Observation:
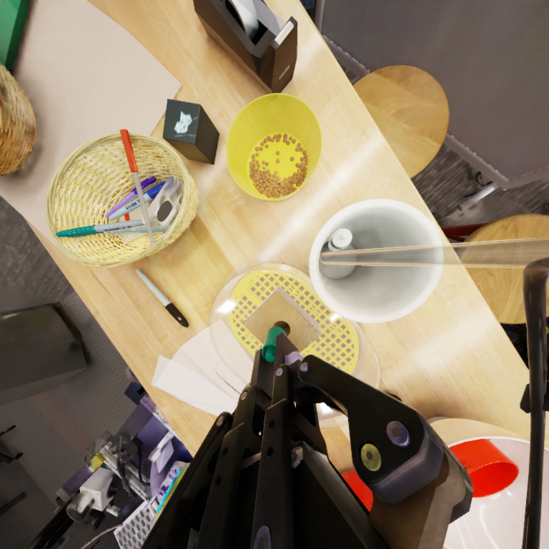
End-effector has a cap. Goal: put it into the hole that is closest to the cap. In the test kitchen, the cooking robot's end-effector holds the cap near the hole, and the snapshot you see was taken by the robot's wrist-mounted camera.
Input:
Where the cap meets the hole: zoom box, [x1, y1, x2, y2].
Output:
[230, 300, 330, 400]
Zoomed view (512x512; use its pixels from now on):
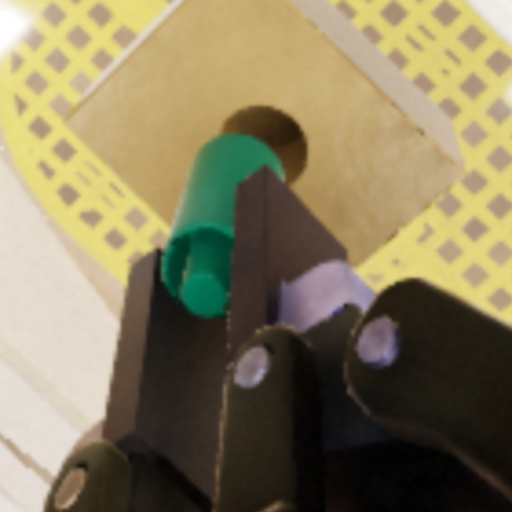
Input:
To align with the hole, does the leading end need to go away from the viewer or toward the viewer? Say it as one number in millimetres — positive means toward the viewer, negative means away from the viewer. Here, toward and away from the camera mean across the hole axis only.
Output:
-0.4
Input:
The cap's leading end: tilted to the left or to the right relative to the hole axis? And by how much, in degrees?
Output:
Right, 0.2 degrees
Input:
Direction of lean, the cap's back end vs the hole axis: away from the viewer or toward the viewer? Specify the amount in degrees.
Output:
Away, 0.5 degrees
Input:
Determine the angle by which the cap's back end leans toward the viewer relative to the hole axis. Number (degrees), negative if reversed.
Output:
-0.5
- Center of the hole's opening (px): [261, 149]
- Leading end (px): [237, 179]
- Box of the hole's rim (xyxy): [216, 105, 308, 192]
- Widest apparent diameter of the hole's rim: 93 px
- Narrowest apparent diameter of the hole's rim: 85 px
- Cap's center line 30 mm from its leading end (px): [211, 272]
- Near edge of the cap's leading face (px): [247, 135]
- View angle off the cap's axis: 29.1 degrees
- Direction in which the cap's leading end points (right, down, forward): [0.15, -0.13, 0.98]
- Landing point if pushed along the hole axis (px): [246, 143]
